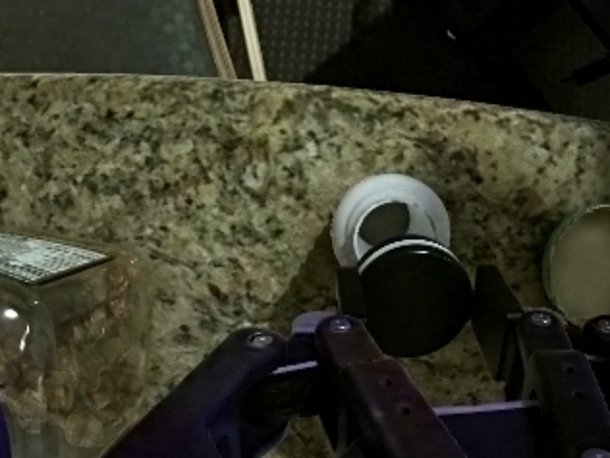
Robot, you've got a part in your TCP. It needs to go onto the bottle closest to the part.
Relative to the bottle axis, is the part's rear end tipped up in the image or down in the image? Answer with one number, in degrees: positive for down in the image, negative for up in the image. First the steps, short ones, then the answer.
Leading end at (406, 289)
10 mm back along its center line: (411, 302)
If it were straight, that would be at (409, 295)
The difference has a component of 6.8 px down in the image
At about 2.99 px/mm, that's 6.8 / 2.99 = 2.3 mm
Its rear end leans asin(2.3 / 10) = 13° that way, so its leading end points up in the image
Answer: +13
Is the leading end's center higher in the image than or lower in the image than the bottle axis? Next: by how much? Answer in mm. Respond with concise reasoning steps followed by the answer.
Leading end at (406, 289), bottle at (395, 240)
Gap along the axis ≈ 19.4 mm
Pushed straight on, it lands at (401, 278)
Its miss has a component of 37.7 px down in the image
Scale that way ≈ 2.63 px/mm
Offset = 37.7 / 2.63 = 14.3 mm
Answer: 14.3 mm lower
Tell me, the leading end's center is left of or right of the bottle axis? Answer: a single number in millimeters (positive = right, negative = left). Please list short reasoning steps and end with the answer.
Leading end at (406, 289), bottle at (395, 240)
Gap along the axis ≈ 19.4 mm
Pushed straight on, it lands at (401, 278)
Its miss has a component of 6.2 px right
Scale that way ≈ 2.64 px/mm
Offset = 6.2 / 2.64 = 2.3 mm
Answer: +2.3
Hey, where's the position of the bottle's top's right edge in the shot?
(437, 240)
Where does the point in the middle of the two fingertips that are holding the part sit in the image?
(412, 292)
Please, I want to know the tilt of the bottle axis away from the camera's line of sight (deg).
8
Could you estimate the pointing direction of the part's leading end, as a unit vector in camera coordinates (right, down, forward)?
[-0.06, -0.29, 0.96]
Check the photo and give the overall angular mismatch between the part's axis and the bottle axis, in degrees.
14
